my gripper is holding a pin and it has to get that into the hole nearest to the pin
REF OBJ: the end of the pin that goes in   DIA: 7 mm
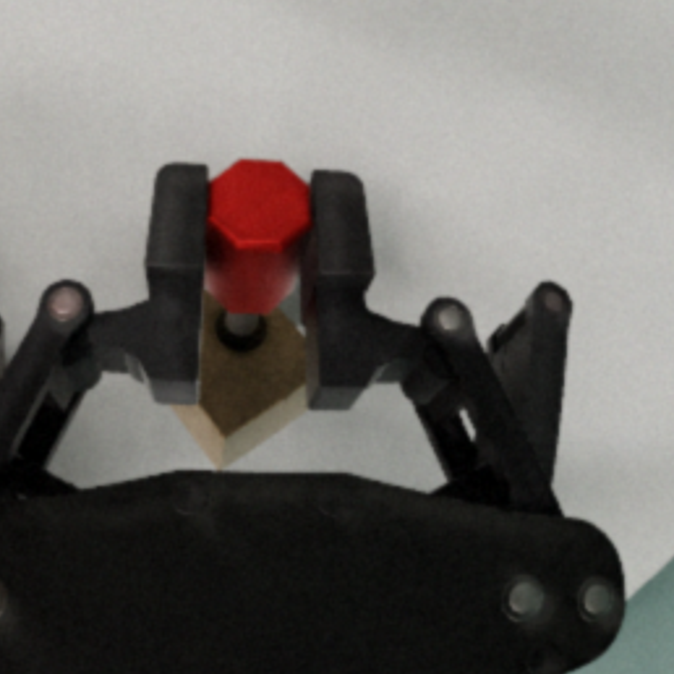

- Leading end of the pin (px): (241, 323)
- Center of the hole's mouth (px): (241, 328)
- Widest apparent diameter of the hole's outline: 53 px
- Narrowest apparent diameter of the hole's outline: 46 px
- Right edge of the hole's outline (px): (267, 332)
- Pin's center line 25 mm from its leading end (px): (248, 280)
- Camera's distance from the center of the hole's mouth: 14.1 cm
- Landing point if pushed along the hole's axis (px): (240, 327)
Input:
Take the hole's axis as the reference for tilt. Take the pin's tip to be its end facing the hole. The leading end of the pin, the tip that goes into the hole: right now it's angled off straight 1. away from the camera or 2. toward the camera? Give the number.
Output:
1
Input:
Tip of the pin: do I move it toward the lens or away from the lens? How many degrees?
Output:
Toward the lens, 9.4°
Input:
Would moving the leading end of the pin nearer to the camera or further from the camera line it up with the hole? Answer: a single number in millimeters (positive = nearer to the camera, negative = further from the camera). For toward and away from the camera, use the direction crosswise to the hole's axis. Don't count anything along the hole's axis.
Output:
0.1
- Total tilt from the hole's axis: 9.4°
